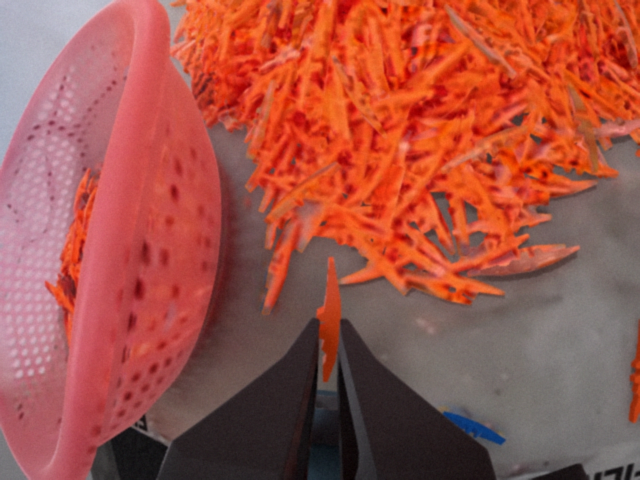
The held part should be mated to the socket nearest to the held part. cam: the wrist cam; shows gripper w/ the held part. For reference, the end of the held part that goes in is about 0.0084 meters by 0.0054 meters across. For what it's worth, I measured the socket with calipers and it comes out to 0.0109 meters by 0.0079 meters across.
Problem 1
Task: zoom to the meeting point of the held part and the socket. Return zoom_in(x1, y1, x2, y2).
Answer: zoom_in(210, 300, 370, 460)
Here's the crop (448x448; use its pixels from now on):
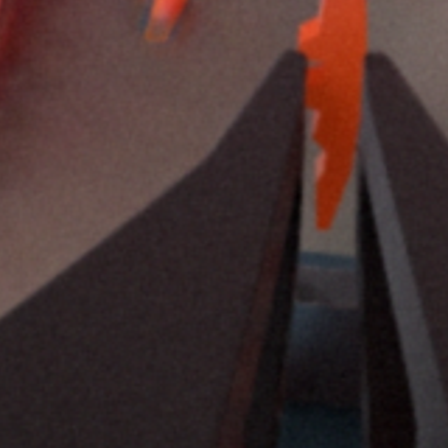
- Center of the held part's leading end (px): [323, 219]
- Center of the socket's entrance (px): [333, 287]
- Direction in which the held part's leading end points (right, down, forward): [-0.05, 0.98, 0.22]
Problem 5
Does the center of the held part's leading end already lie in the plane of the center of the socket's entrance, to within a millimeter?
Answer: No
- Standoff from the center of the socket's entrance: 13 mm
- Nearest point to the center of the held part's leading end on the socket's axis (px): [346, 221]
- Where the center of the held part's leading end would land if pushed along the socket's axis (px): [312, 285]
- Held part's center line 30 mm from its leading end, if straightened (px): [355, 27]
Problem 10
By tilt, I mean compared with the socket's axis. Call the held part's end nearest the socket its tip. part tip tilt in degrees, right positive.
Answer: 4
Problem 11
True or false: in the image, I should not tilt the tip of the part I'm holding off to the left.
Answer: False
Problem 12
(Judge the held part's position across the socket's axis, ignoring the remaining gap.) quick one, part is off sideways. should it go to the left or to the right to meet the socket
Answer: to the right
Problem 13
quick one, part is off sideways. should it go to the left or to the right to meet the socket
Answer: to the right
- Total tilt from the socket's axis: 4 deg
